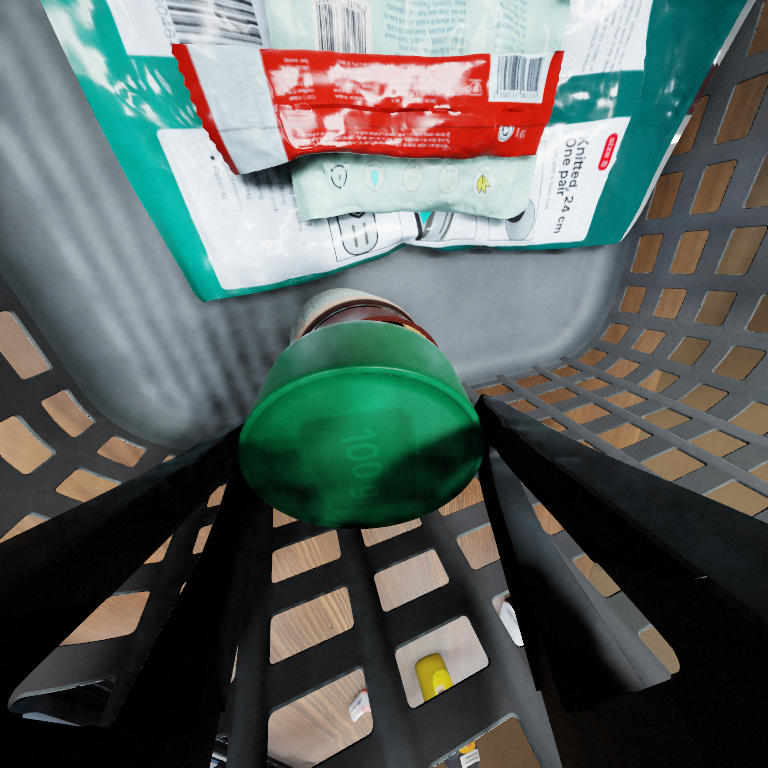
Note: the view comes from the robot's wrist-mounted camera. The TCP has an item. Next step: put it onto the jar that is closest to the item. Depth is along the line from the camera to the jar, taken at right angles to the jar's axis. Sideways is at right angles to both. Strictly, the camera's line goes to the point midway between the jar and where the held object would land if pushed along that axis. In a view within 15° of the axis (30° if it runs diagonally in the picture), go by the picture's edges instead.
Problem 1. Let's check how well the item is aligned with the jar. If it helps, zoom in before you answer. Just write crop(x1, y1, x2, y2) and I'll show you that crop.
crop(190, 160, 570, 540)
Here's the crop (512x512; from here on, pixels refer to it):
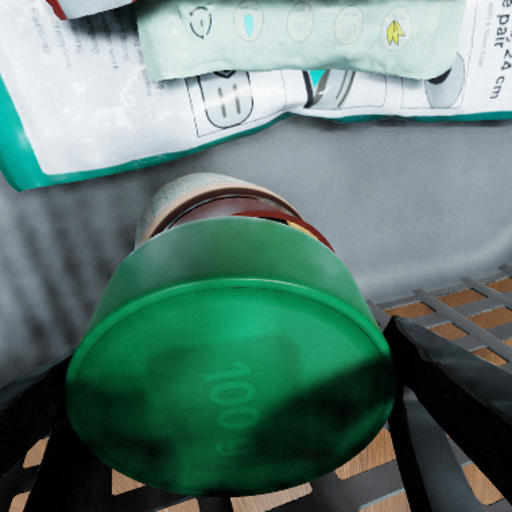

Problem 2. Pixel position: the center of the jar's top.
(255,311)

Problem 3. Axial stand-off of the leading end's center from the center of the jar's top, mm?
12 mm

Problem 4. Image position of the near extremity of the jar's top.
(204,224)

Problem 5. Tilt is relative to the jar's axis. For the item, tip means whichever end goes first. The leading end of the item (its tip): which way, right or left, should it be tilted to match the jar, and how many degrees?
Left, 17°

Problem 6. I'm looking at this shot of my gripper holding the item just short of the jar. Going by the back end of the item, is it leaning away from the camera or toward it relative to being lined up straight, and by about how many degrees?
Away from the camera, 3°

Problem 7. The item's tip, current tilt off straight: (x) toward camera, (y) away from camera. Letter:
x

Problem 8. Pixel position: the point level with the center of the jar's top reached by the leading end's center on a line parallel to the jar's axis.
(224,318)

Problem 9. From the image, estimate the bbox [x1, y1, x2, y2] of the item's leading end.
[99, 216, 363, 420]

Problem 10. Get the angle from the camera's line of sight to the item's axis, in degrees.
41°

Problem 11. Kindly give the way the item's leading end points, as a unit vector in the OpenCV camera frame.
[-0.08, -0.57, 0.82]

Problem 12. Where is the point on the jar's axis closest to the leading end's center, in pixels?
(268,331)

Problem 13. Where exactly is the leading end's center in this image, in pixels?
(235,339)
